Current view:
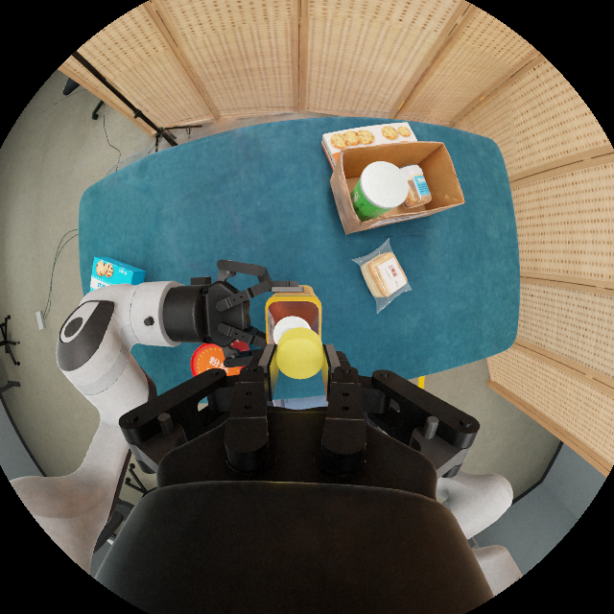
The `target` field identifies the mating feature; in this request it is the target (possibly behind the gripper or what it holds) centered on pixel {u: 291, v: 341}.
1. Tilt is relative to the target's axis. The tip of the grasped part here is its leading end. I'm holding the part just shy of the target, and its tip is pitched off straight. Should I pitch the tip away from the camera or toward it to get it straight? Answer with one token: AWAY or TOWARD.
AWAY
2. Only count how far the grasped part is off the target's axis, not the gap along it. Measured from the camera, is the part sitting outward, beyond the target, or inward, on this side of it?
Inward
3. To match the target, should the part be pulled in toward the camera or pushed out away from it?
Pushed out
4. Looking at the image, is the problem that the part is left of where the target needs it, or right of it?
It's right of it.
